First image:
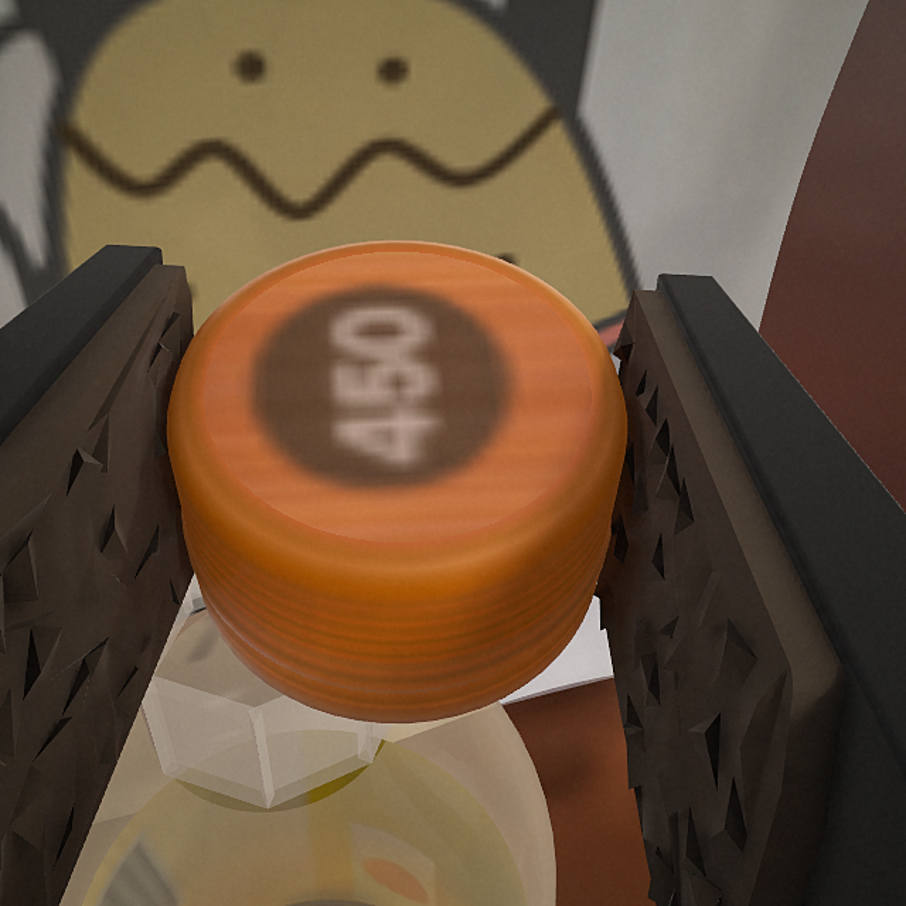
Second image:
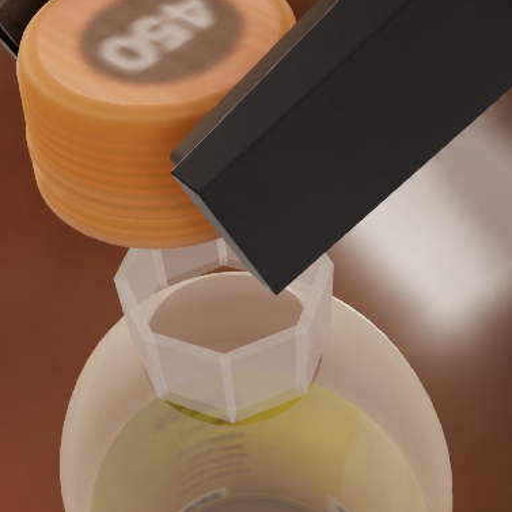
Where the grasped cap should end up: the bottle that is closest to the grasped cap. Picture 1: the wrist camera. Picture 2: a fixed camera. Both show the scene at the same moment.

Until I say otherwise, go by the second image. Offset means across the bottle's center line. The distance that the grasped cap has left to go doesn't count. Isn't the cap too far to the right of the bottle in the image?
No
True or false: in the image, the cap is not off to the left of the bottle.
False
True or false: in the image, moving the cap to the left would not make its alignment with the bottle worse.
False
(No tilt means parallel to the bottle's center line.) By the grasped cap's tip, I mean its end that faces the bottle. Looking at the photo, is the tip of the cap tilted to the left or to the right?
To the left.
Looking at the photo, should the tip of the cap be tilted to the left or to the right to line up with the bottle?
To the right.
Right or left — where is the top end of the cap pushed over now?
It is pushed over to the right.
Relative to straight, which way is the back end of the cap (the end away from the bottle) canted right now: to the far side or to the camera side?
Far side
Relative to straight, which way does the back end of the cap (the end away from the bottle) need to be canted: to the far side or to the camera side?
Camera side
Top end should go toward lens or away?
toward
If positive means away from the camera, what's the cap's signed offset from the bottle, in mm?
+11.4 mm
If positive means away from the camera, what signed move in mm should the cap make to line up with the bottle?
-11.4 mm
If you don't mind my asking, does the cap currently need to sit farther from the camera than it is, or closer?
closer
